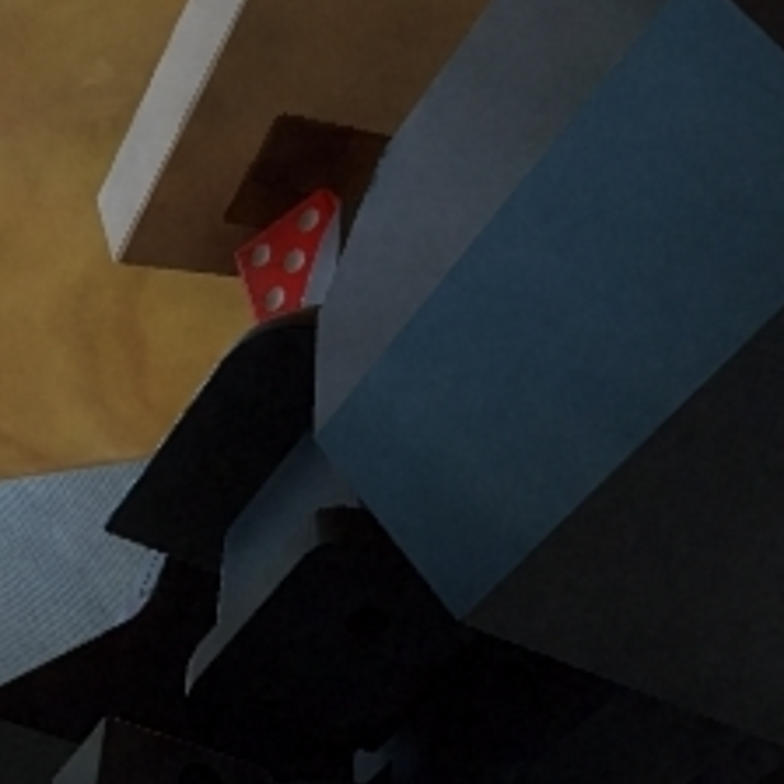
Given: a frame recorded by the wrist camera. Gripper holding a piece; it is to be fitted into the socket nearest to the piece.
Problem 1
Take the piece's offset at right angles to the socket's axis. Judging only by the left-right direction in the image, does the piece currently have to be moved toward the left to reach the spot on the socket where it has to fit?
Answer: No
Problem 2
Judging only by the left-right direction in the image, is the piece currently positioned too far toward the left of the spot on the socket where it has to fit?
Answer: Yes
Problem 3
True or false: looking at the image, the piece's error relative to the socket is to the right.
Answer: False
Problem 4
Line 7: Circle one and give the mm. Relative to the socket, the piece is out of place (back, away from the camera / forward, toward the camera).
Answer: Back, away from the camera, 9.3 mm
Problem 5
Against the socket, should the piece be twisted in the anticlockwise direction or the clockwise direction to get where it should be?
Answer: anticlockwise
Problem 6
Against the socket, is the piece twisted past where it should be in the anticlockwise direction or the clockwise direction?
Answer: clockwise
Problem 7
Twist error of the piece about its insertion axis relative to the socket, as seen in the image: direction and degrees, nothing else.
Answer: clockwise 26°
